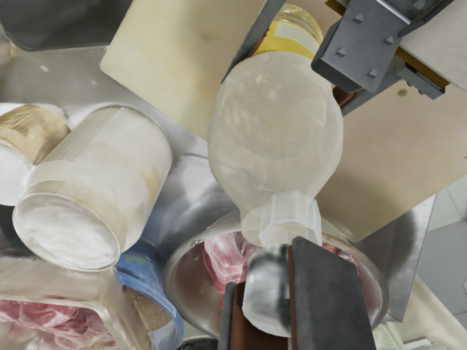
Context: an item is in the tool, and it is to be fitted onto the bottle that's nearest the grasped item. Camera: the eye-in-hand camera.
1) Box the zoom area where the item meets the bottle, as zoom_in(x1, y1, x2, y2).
zoom_in(210, 190, 350, 330)
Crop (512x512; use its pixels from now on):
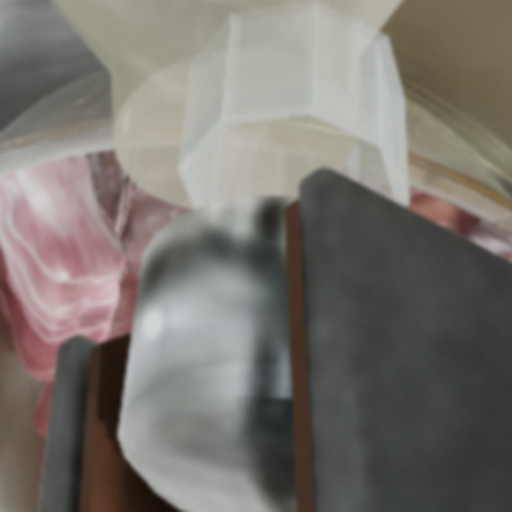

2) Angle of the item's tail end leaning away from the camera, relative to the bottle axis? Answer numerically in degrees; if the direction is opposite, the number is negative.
+4.5

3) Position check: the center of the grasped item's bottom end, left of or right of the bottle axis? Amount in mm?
0.5 mm left

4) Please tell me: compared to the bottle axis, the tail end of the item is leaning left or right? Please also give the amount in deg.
0.2° left

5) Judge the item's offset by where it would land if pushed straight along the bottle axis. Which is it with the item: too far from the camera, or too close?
Too far from the camera, 4.1 mm.

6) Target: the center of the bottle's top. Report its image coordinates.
[293, 186]

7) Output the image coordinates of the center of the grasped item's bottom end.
[284, 287]

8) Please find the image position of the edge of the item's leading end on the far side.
[281, 366]

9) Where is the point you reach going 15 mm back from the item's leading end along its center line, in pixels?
[278, 422]

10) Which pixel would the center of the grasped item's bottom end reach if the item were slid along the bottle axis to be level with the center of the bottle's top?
[287, 212]

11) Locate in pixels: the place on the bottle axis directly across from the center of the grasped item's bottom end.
[290, 261]

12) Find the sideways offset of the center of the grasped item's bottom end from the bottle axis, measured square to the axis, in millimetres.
4.2
